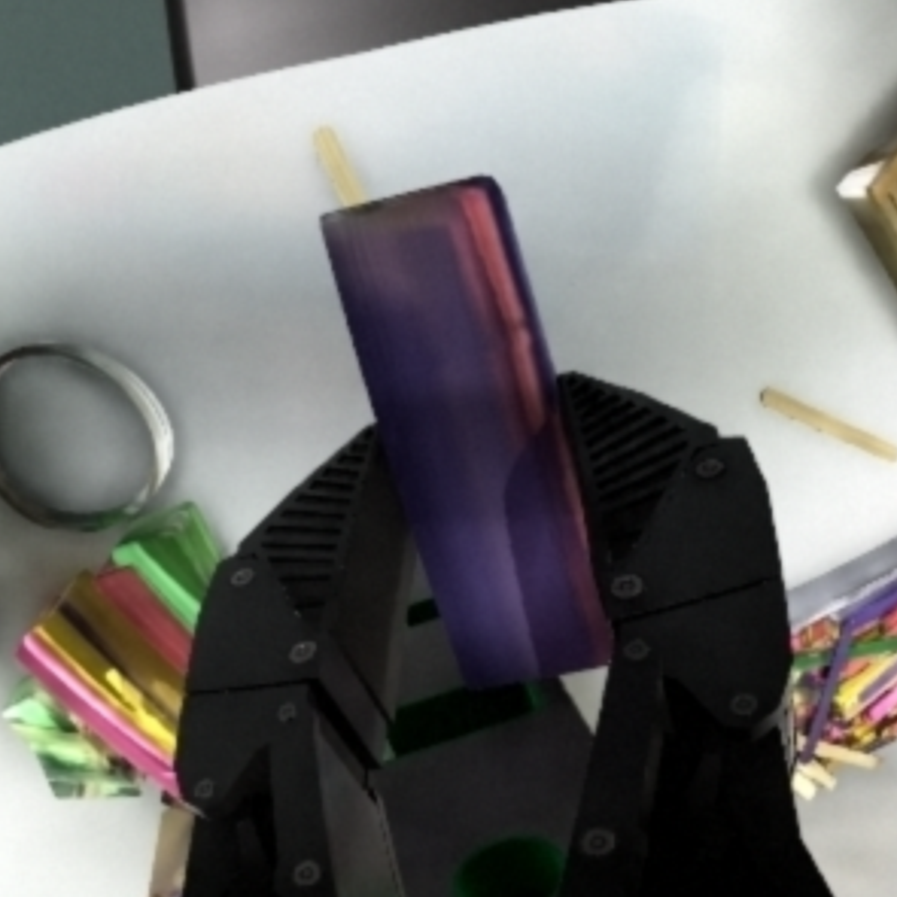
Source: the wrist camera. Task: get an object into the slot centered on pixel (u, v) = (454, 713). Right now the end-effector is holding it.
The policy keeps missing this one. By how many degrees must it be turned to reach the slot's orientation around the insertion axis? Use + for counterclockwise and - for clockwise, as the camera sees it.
16°

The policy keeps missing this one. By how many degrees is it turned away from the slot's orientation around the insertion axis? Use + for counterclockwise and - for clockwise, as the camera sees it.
-16°

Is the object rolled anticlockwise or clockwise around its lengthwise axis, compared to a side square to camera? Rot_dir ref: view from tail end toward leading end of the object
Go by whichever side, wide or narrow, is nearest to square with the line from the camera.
clockwise

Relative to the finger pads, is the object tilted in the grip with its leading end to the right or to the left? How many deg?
2° left

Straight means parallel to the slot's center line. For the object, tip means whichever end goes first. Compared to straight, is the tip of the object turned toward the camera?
No

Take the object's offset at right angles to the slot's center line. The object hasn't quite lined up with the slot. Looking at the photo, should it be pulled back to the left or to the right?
It should be pulled back to the left.
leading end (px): [549, 657]
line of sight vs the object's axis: 50°
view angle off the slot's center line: 54°
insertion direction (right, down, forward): [0.26, 0.95, 0.15]
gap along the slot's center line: 9 mm
